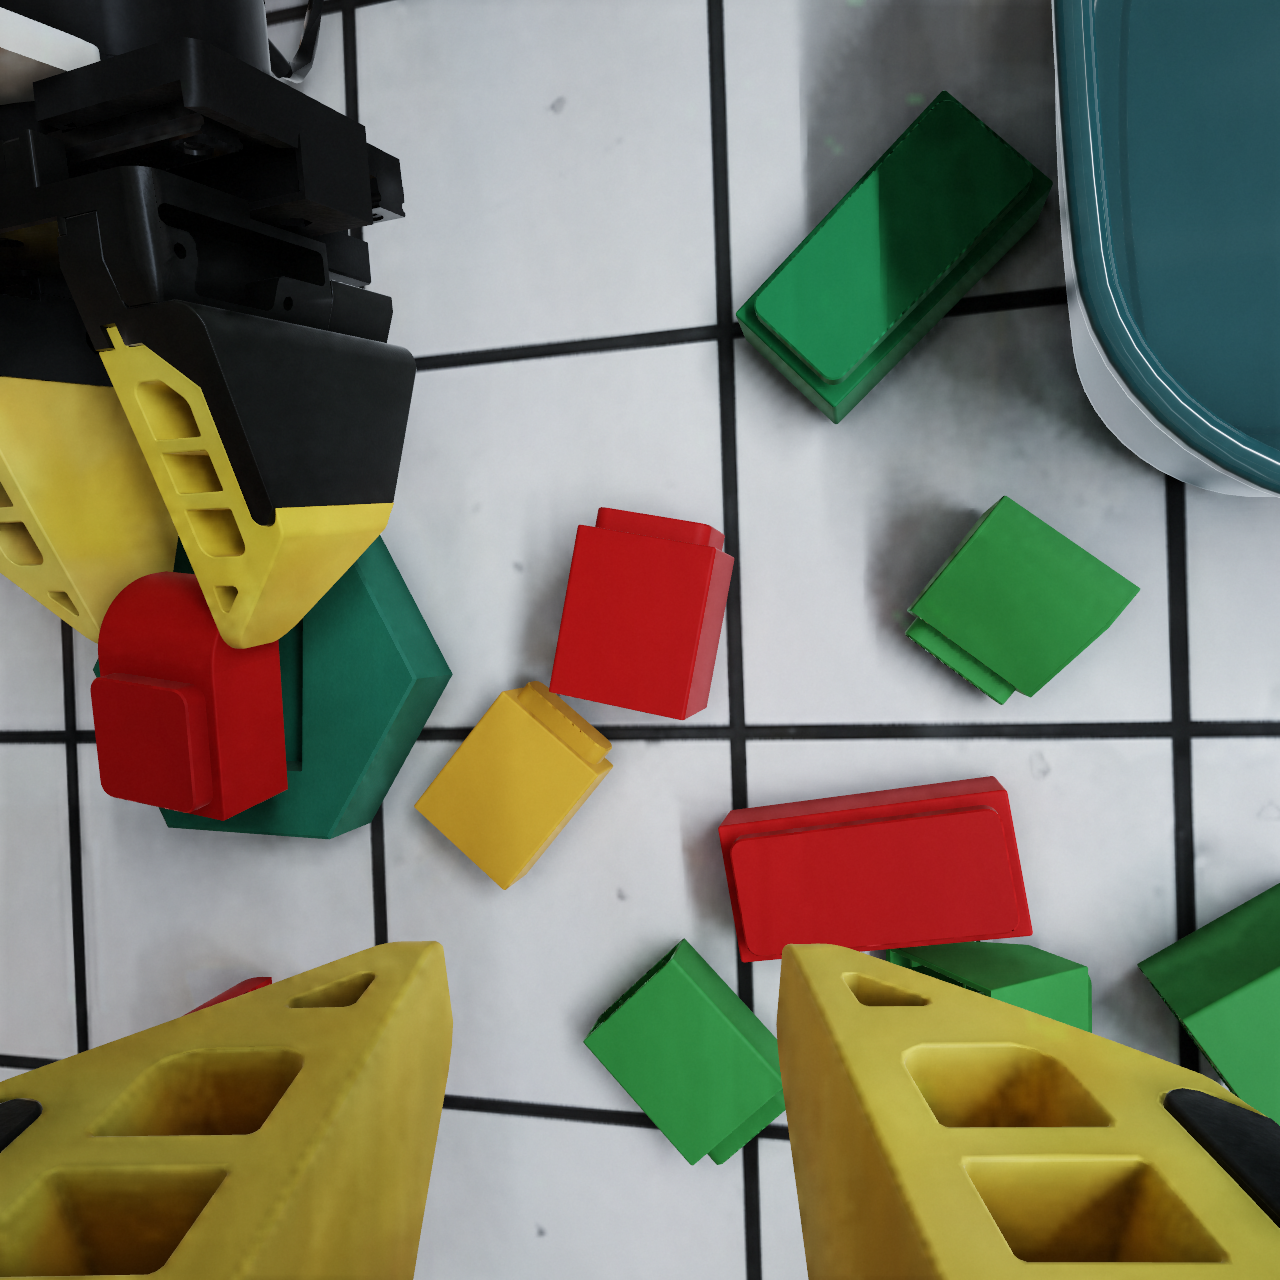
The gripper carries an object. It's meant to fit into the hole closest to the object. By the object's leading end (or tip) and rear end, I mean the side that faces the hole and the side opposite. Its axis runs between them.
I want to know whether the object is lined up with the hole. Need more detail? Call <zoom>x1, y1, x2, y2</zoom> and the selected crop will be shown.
<zoom>70, 460, 520, 910</zoom>
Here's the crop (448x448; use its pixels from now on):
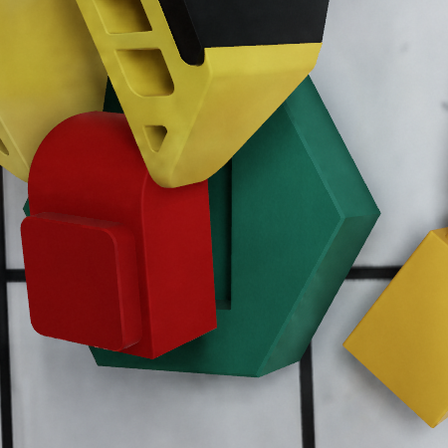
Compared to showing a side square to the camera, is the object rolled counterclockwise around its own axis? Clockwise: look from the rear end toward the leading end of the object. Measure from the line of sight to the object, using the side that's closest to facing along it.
no
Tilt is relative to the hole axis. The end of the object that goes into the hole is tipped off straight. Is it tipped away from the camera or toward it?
toward
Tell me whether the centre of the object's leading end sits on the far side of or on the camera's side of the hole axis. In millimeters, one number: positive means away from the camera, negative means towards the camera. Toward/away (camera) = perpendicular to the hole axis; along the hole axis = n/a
-13
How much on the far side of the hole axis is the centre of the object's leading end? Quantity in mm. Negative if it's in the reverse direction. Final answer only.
-13
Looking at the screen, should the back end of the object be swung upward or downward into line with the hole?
upward
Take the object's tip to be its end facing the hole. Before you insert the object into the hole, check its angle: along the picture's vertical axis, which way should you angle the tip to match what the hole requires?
Down
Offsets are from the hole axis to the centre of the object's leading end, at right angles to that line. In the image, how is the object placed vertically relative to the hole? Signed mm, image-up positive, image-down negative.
-1 mm
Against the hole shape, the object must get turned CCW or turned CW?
CCW
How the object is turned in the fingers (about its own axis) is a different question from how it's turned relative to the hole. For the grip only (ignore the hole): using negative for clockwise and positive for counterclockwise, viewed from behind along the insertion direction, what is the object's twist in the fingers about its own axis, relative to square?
-6°
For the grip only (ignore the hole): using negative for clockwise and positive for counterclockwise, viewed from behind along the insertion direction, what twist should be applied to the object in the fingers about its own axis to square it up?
6°
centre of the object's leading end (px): [155, 219]
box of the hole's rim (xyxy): [120, 118, 232, 310]
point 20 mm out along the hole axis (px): [121, 217]
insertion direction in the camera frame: [0.23, -0.02, 0.97]
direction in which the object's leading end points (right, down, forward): [0.36, -0.20, 0.91]
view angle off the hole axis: 36°
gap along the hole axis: 25 mm
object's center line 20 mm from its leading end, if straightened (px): [92, 225]
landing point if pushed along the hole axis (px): [221, 213]
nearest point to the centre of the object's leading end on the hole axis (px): [105, 218]
